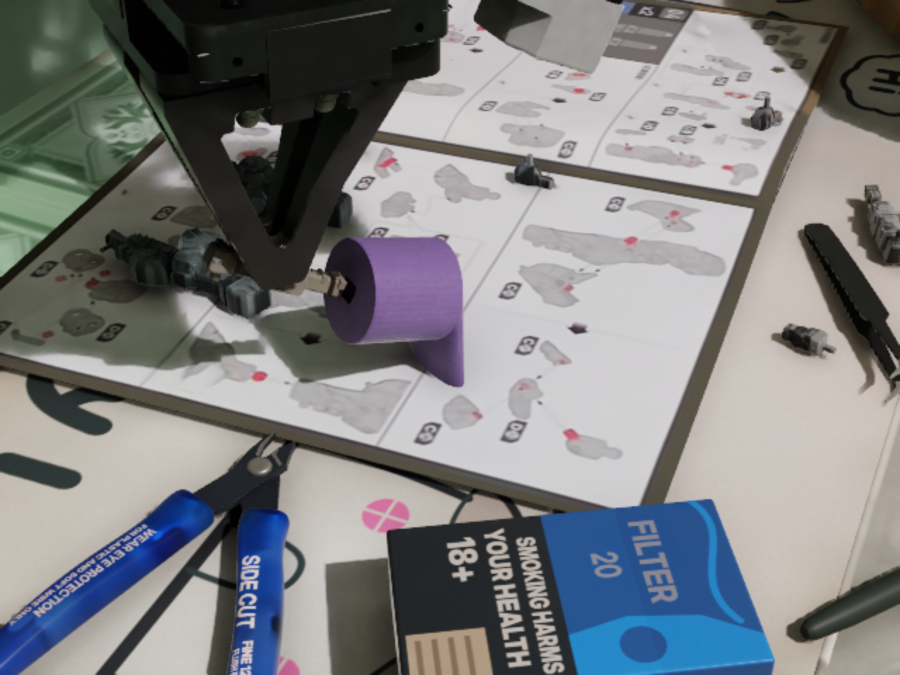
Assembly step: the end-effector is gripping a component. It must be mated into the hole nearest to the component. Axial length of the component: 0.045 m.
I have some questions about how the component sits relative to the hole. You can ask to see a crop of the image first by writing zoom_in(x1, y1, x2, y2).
zoom_in(260, 220, 410, 370)
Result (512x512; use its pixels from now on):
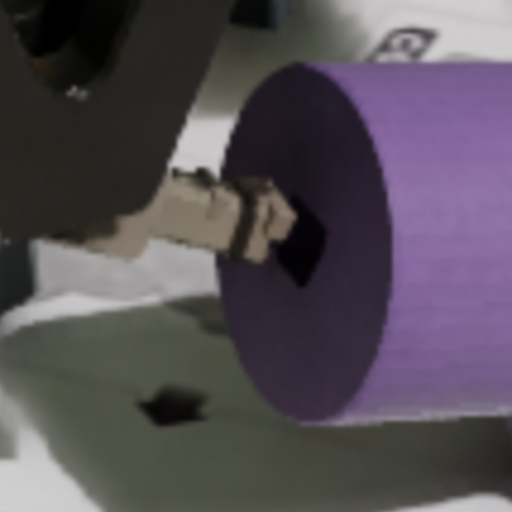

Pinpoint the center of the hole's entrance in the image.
(300, 244)

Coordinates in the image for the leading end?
(269, 227)

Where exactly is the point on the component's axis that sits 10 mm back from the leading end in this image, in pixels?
(175, 205)

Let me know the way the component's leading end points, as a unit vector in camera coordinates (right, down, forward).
[0.78, 0.18, 0.60]

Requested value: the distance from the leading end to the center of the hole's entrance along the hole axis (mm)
2.1 mm

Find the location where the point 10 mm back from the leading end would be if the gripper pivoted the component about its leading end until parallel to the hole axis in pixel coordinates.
(170, 230)

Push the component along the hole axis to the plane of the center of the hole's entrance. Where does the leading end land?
(289, 226)

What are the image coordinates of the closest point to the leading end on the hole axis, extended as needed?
(280, 245)

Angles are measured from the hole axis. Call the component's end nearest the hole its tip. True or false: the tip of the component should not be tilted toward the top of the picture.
False

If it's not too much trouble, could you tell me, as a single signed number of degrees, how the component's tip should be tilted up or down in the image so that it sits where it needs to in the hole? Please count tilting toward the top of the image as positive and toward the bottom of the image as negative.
+13.1°

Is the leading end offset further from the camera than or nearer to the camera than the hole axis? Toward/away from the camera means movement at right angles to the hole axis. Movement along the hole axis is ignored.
further
